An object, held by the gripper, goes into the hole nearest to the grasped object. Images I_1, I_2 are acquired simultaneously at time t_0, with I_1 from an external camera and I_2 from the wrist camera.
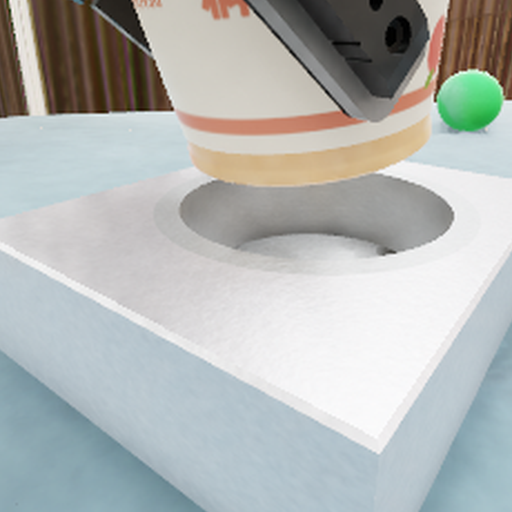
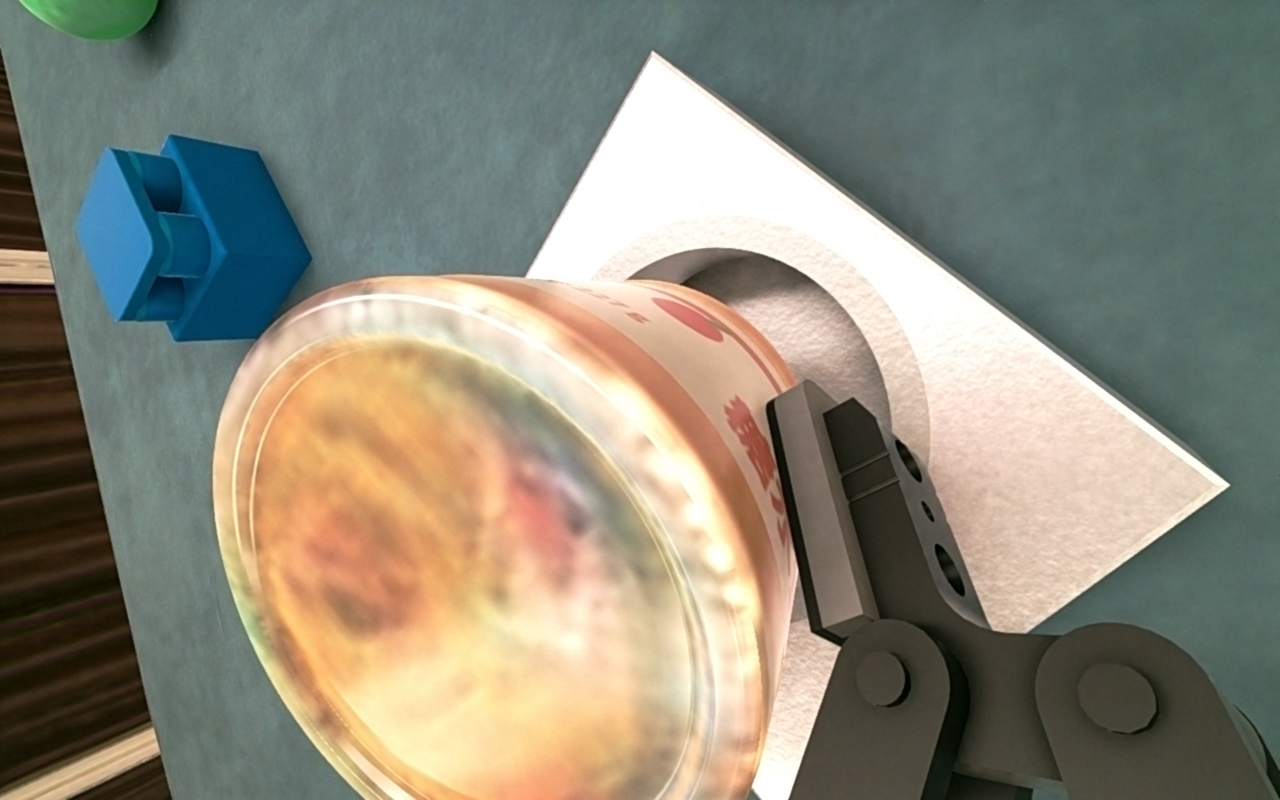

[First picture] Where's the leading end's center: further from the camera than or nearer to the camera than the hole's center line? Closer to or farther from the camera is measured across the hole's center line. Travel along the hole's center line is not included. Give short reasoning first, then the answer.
The first picture: leading end at [308, 138], hole at [315, 200]
The second picture: leading end at [648, 448], hole at [706, 427]
Let g be the gap along the axis, d the offset away from the first picture's camera, and s the offset to the right in the first picture
s ≈ -2.7 mm
In the first picture it looks 19.5 mm out along the axis: 0.95 g + 0.33 d = 19.5
In the second picture it looks 13.7 mm out along the axis: 0.46 g + 0.78 d - 0.42 s = 13.7
Solving: g = 18.8 mm, d = 5.0 mm
Answer: Further

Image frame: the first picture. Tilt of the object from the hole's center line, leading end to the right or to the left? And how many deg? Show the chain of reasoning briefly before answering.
Leading end at [308, 138]
20 mm back along its center line: [301, 72]
If it were straight, that would be at [310, 71]
The difference has a component of 8.3 px to the left
At about 3.4 px/mm, that's 8.3 / 3.4 = 2.4 mm
Its back end leans asin(2.4 / 20) = 7° that way, so its leading end points to the right
Answer: Right, 7 degrees

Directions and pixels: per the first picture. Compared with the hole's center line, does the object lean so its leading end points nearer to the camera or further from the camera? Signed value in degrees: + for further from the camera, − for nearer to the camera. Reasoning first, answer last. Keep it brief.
If it were straight, the object would be seen about 79° from end-on
It's seen about 72° from end-on
Its back end leans 79 - 72 = 7° nearer to the camera, so its leading end points further from the camera
Answer: +7

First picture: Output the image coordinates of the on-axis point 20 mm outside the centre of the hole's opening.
[317, 138]

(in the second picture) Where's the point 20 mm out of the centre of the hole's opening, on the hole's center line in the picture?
[666, 441]

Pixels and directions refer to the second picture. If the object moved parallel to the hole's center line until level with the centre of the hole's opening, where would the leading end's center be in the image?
[687, 433]

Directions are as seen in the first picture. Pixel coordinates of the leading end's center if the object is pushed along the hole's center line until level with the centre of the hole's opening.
[307, 195]

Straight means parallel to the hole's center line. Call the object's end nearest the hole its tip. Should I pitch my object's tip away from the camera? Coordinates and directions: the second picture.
No.
